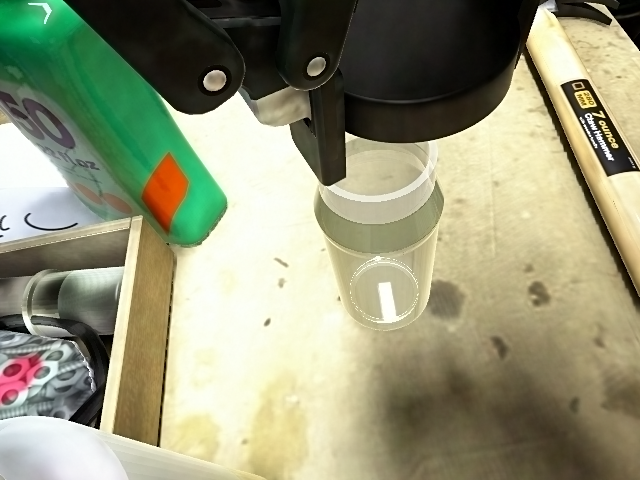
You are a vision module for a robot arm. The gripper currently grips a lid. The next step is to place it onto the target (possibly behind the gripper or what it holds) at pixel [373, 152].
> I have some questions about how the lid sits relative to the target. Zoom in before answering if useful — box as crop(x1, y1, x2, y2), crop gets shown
crop(240, 0, 630, 390)
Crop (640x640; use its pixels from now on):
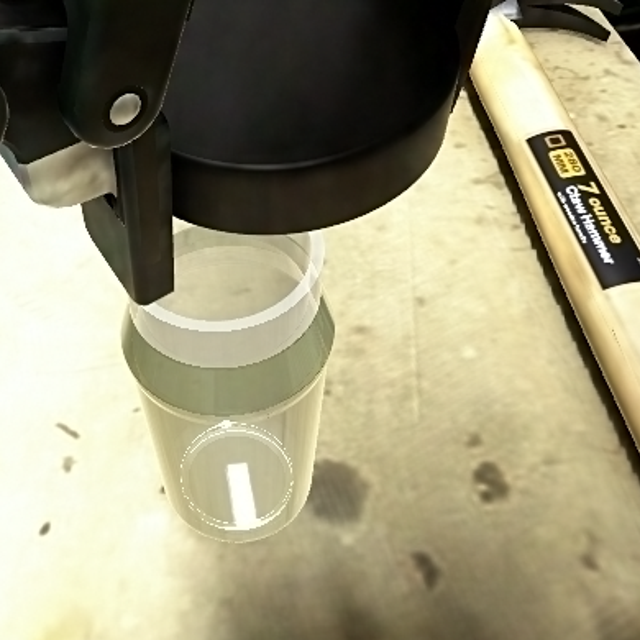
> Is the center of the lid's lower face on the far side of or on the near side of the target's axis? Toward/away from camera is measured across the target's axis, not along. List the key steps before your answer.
Lower end at [274, 119], target at [219, 250]
Gap along the axis ≈ 33.0 mm
Pushed straight on, it lands at [272, 264]
Its miss has a component of 16.9 px to the near side
Scale that way ≈ 3.82 px/mm
Offset = 16.9 / 3.82 = 4.4 mm
Answer: Near side
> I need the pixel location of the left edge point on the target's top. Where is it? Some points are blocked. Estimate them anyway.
[118, 256]
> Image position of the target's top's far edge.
[219, 179]
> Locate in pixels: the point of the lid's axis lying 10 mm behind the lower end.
[274, 60]
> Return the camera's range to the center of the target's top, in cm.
14.8 cm
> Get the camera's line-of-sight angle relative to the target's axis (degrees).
43
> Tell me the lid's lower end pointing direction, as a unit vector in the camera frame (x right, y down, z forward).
[0.16, 0.54, 0.83]
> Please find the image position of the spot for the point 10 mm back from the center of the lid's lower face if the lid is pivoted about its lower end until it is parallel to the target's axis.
[275, 60]
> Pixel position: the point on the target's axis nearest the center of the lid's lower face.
[209, 107]
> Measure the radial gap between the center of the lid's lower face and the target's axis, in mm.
10.9
